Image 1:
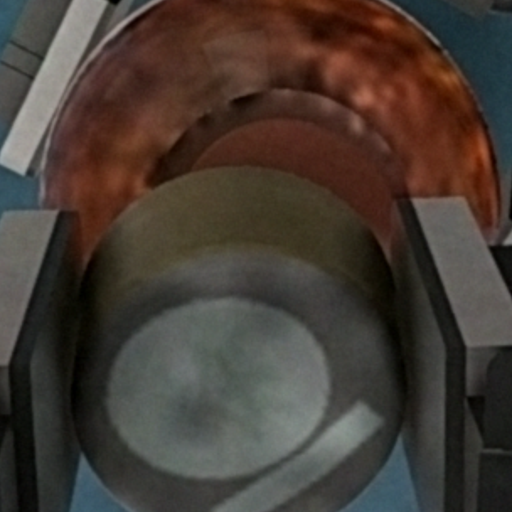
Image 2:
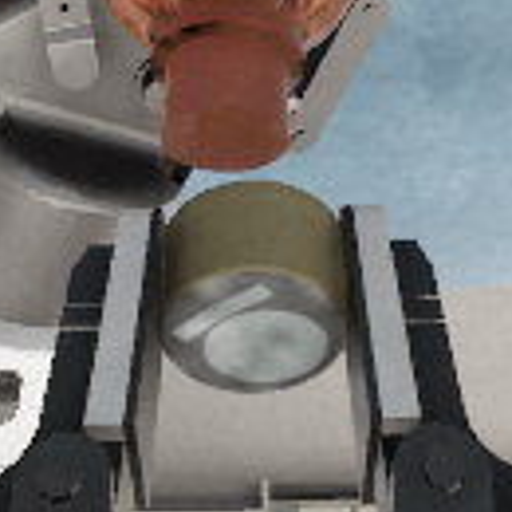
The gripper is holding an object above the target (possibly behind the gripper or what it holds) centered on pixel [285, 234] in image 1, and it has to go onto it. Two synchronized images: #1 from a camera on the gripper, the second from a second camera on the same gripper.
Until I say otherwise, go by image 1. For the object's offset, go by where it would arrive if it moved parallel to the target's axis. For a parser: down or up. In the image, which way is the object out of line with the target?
down
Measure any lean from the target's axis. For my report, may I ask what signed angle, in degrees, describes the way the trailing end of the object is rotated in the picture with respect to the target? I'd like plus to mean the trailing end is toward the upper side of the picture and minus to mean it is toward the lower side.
-18°
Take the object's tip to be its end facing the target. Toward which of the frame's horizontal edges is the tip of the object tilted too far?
Toward the top edge
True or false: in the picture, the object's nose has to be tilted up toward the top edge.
False
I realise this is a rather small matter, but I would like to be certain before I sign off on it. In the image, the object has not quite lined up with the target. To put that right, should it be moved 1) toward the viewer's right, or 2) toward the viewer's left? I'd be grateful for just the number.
1
